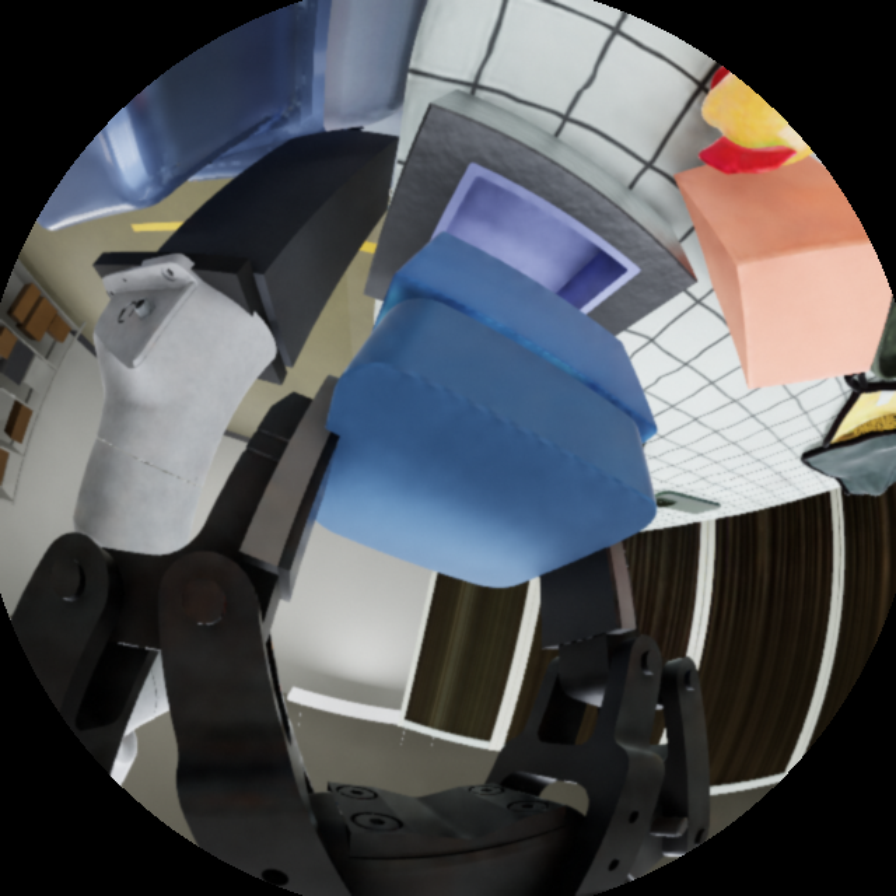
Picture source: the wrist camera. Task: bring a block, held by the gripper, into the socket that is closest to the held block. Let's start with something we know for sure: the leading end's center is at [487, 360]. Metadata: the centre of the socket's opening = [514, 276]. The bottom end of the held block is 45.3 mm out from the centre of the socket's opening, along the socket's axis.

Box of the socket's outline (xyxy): [415, 174, 628, 347]
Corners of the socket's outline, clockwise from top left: [476, 174], [628, 270], [535, 347], [415, 292]
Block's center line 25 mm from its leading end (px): [478, 413]
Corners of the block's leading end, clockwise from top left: [441, 229], [623, 342], [514, 451], [373, 383]
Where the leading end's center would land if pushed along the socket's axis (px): [502, 273]
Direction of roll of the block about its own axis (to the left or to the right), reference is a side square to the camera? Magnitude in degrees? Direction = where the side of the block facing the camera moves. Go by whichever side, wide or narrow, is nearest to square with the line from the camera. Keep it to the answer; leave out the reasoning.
22.0° right
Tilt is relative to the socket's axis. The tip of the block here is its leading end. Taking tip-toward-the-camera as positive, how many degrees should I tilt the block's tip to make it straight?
20.6 degrees
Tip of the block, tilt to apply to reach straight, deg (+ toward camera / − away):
20.6°
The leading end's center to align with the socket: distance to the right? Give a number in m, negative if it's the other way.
0.0047
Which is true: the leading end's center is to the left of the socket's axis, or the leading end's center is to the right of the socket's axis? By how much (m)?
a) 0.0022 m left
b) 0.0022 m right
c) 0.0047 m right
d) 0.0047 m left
d
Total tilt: 20.6°
